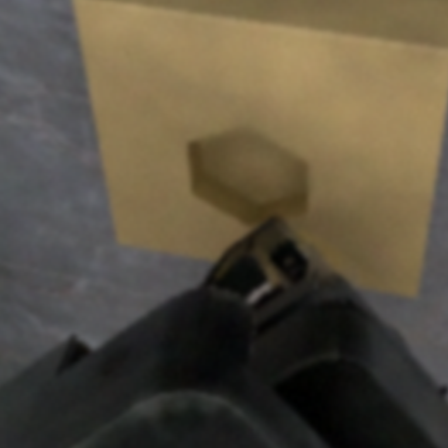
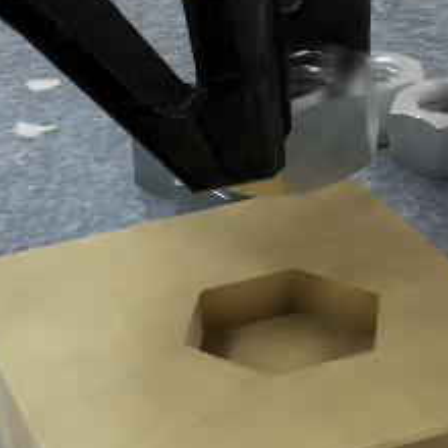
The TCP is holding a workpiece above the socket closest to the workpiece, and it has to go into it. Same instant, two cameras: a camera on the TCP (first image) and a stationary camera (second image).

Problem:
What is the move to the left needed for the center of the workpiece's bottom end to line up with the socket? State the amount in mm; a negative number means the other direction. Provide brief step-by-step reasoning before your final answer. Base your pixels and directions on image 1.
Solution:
Leading end at (301, 276), socket at (248, 178)
Gap along the axis ≈ 16.3 mm
Pushed straight in, it lands at (317, 221)
Its miss has a component of 79.2 px to the right
Scale that way ≈ 4.55 px/mm
Offset = 79.2 / 4.55 = 17.4 mm
=> 17.4

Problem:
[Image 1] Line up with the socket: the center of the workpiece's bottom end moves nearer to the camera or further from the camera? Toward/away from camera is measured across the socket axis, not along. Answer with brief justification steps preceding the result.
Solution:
Image 1: leading end at (301, 276), socket at (248, 178)
Image 2: leading end at (296, 159), socket at (283, 319)
Let g be the gap along the axis, d the offset away from image 1's camera, and s the offset to the right in image 1
s ≈ 17.4 mm
In image 1 it looks 14.8 mm out along the axis: 0.72 g + 0.69 d - 0.04 s = 14.8
In image 2 it looks 2.8 mm across the axis (right is positive): 0.99 d - 0.15 s = 2.8
Solving: g = 16.3 mm, d = 5.5 mm
=> Nearer

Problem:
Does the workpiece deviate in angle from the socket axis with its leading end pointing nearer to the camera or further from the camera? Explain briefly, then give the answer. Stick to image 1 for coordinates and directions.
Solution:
Leading end at (301, 276)
10 mm back along its center line: (290, 310)
If it were straight, that would be at (290, 314)
The difference has a component of 4.3 px nearer to the camera
At about 3.09 px/mm, that's 4.3 / 3.09 = 1.4 mm
Its rear end leans asin(1.4 / 10) = 8° that way, so its leading end points further from the camera
=> Further

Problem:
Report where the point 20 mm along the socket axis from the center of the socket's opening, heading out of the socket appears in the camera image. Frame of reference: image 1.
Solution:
(221, 246)

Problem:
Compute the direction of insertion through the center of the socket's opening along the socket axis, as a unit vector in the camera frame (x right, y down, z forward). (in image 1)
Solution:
[0.20, -0.64, 0.74]

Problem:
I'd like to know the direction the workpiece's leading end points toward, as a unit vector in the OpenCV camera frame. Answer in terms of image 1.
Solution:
[0.18, -0.53, 0.83]

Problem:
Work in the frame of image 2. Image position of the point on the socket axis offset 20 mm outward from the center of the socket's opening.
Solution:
(278, 189)

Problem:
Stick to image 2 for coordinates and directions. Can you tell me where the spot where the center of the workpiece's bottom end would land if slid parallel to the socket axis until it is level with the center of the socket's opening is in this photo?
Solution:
(299, 259)

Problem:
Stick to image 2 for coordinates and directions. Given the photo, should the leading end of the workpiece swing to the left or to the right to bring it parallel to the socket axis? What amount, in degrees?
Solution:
Left, 8 degrees

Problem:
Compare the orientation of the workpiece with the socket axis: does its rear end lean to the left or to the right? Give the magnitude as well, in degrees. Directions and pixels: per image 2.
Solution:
Left, 8 degrees

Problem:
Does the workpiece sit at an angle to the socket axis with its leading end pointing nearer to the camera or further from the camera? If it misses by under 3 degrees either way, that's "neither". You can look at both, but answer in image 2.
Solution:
neither
